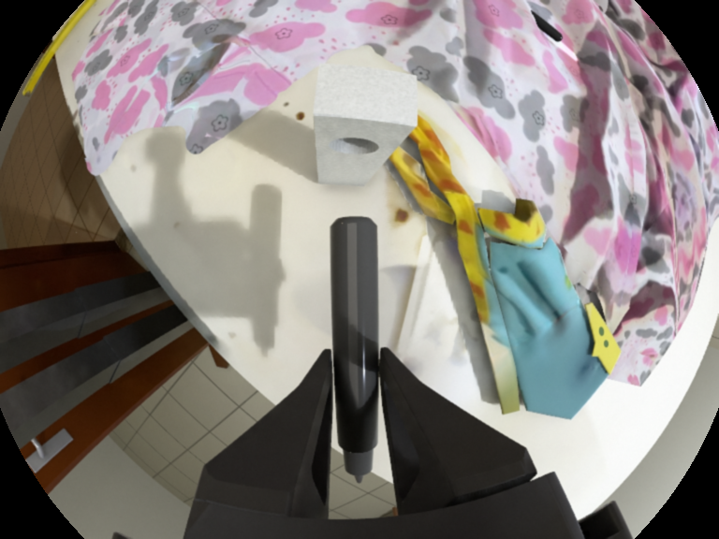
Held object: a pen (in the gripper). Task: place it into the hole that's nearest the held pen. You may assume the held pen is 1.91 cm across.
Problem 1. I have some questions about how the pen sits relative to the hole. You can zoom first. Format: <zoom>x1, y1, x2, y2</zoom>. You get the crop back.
<zoom>180, 40, 490, 350</zoom>
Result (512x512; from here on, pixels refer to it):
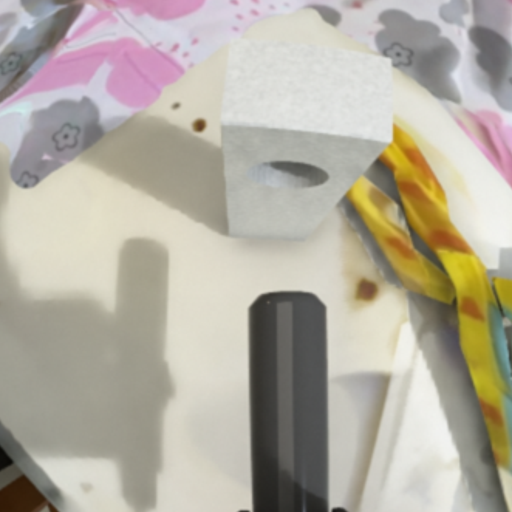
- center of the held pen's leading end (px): (287, 296)
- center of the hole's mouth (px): (287, 175)
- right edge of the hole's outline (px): (328, 178)
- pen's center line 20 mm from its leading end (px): (288, 378)
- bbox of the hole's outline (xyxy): [246, 161, 328, 188]
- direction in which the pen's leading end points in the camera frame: [-0.02, -1.00, -0.02]
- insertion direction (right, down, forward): [0.05, -0.99, -0.12]
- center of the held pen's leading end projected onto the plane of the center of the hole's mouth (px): (293, 176)
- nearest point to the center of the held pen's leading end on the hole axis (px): (280, 295)
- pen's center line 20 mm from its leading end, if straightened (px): (283, 377)

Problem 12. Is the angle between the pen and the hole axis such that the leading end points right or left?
left

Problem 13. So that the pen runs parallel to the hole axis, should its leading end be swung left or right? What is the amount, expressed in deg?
3.7° right

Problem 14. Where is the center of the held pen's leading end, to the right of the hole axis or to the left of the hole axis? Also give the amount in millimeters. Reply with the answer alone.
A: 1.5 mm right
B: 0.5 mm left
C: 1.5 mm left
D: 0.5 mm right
A

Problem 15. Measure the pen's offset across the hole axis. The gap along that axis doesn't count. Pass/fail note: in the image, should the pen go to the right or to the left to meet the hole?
To the left

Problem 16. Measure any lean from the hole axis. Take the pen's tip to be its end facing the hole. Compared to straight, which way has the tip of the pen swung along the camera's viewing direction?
Away from the camera

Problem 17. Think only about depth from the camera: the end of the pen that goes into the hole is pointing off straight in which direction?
Away from the camera
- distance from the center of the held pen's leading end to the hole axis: 1.6 mm
